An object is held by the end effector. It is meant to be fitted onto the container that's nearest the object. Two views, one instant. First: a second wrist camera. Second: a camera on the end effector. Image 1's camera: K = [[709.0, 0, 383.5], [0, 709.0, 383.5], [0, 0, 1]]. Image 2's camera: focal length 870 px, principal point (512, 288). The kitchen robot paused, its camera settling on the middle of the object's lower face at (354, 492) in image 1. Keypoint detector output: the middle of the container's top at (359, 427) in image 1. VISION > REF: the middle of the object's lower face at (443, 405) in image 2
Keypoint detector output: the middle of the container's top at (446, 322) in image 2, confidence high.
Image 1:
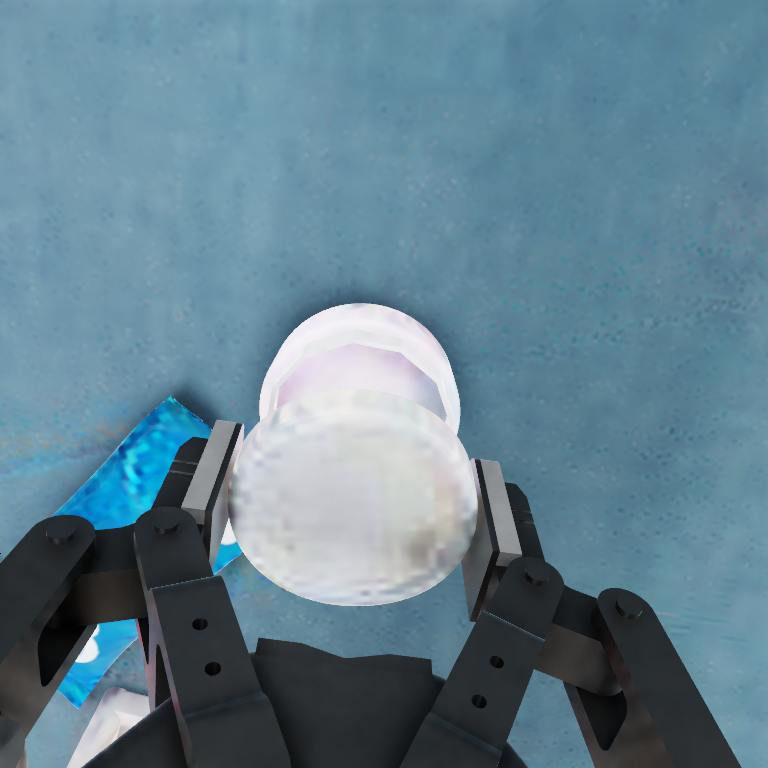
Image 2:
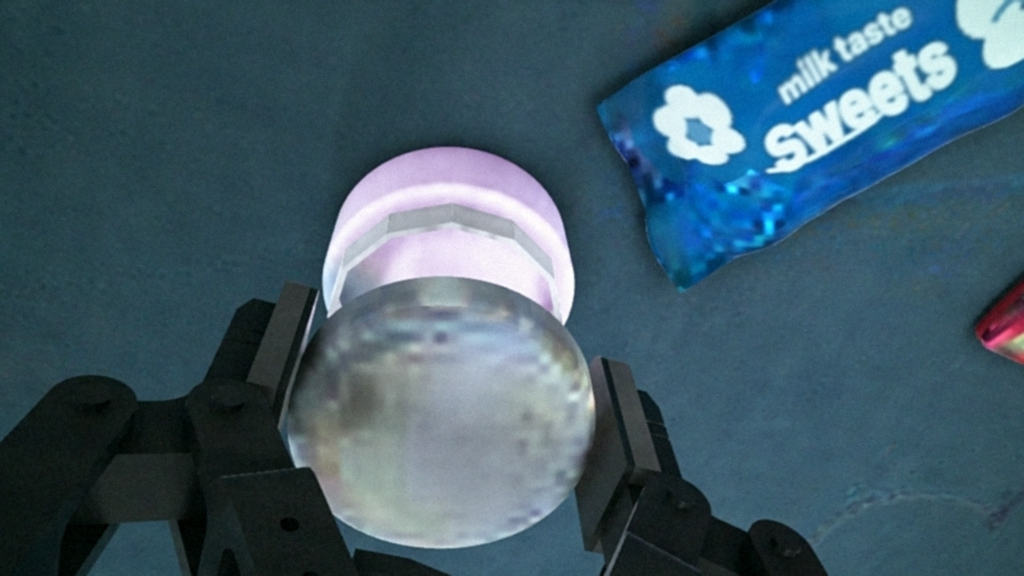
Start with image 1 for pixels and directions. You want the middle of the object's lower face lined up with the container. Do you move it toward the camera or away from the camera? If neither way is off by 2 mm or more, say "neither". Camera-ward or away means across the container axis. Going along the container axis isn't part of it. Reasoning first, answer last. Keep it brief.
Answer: Image 1: leading end at (354, 492), container at (359, 427)
Image 2: leading end at (443, 405), container at (446, 322)
Let g be the gap along the axis, d the offset away from image 1's camera, and s the offset to the right in image 1
s ≈ 0.4 mm
In image 1 it looks 16.1 mm out along the axis: 0.44 g + 0.9 d = 16.1
In image 2 it looks 16.8 mm out along the axis: 0.63 g - 0.76 d - 0.14 s = 16.8
Solving: g = 30.4 mm, d = 3.0 mm
=> toward
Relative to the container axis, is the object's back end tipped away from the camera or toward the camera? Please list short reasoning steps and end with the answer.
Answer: If it were straight, the object would be seen about 32° from end-on
It's seen about 38° from end-on
Its back end leans 38 - 32 = 6° away from the camera, so its leading end points toward the camera
=> away
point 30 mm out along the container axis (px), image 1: (353, 481)
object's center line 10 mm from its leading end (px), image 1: (352, 519)
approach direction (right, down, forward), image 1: [0.01, -0.38, 0.92]
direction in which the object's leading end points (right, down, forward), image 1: [0.01, -0.49, 0.87]
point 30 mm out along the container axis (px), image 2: (443, 414)
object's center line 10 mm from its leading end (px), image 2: (443, 437)
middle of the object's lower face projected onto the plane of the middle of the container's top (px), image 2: (446, 312)
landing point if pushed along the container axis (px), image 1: (360, 437)
